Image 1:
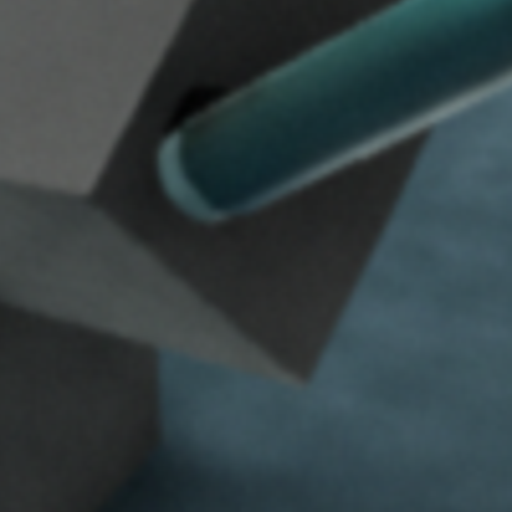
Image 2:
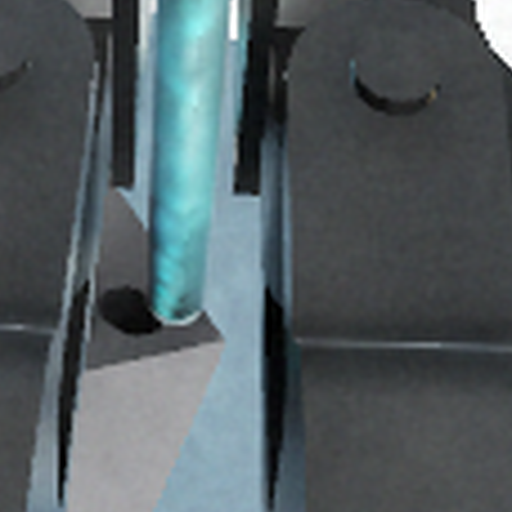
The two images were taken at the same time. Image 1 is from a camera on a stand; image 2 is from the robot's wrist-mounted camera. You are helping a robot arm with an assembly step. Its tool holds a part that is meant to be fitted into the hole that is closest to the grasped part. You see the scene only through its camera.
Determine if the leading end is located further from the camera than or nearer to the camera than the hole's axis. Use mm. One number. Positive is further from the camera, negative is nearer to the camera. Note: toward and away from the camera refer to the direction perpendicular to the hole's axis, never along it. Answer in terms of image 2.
+1.7
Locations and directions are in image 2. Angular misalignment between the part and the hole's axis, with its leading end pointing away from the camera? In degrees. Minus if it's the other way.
+27
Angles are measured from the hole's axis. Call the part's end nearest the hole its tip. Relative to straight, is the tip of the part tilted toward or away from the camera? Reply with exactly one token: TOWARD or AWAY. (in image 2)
AWAY
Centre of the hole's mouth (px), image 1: (206, 139)
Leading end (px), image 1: (188, 180)
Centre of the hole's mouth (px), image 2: (131, 311)
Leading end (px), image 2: (175, 301)
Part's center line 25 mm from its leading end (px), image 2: (180, 210)
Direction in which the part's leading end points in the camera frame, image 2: [-0.05, 0.54, 0.84]
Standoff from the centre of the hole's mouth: 2.3 mm
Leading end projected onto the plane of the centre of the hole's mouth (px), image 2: (169, 315)
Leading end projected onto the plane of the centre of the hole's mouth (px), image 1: (164, 176)
